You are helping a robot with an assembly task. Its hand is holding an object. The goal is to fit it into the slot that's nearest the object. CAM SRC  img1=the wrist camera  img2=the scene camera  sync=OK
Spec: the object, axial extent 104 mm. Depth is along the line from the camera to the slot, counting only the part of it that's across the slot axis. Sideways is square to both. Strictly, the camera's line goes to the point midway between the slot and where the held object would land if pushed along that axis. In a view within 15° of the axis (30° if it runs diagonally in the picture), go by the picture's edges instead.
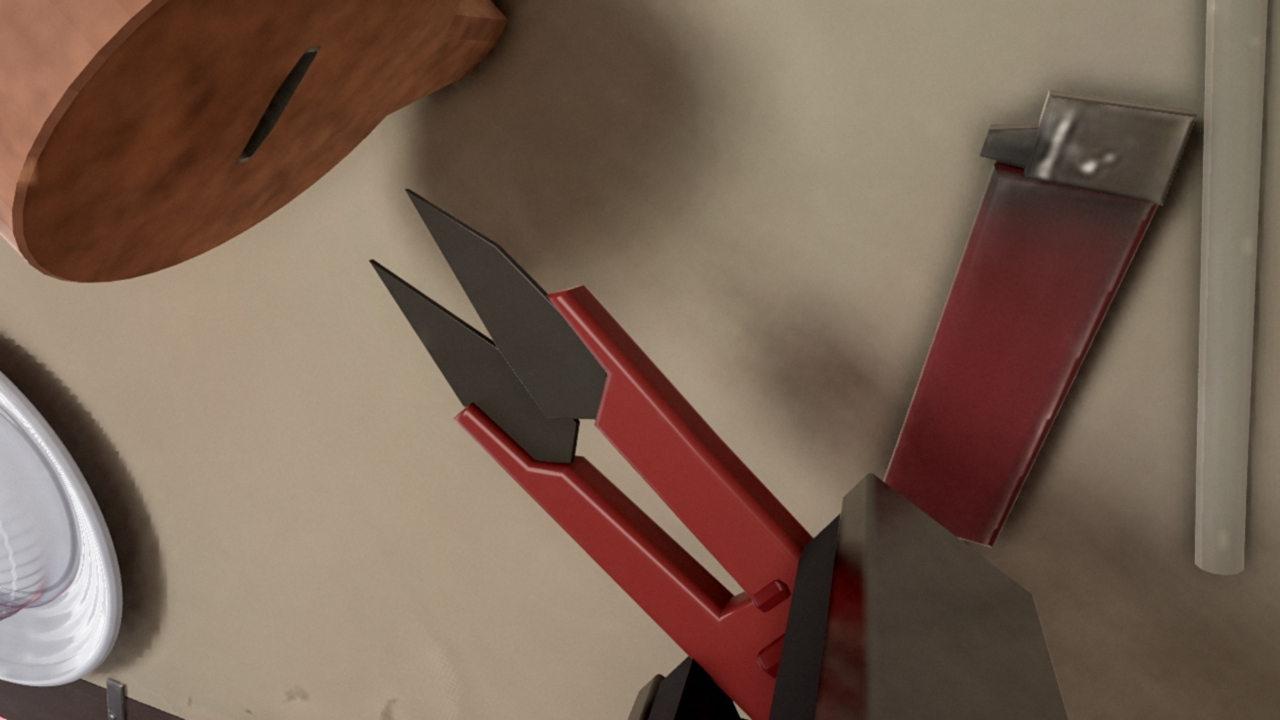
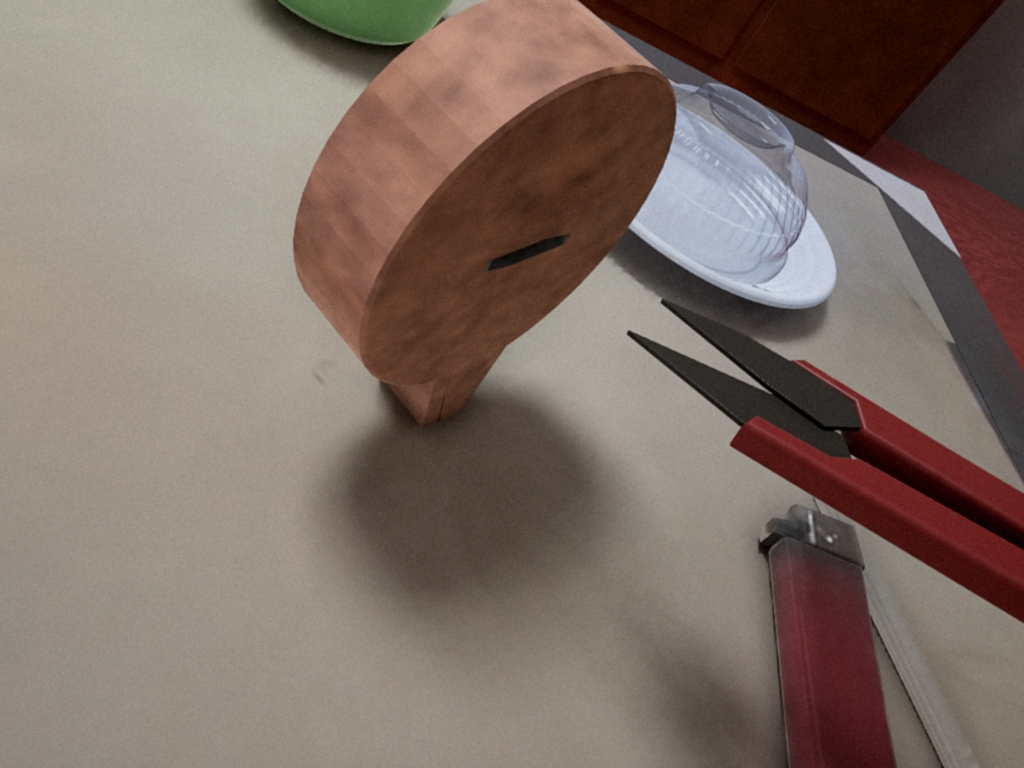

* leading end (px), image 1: (388, 225)
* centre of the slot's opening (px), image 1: (276, 107)
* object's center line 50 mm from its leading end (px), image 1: (666, 520)
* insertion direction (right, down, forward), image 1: [-0.68, -0.73, -0.07]
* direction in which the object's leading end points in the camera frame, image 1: [-0.69, -0.71, 0.16]
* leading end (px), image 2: (644, 315)
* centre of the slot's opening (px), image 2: (529, 251)
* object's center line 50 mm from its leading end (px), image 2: (946, 498)
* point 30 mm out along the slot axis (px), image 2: (649, 377)
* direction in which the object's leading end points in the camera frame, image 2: [-0.79, -0.54, 0.30]
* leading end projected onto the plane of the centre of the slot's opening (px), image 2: (556, 225)
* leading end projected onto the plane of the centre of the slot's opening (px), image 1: (262, 91)
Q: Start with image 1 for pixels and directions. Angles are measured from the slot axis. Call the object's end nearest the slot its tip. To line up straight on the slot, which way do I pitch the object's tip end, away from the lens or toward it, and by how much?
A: Toward the lens, 14°
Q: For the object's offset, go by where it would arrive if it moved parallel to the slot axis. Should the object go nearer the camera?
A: No
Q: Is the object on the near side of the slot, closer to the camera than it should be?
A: Yes
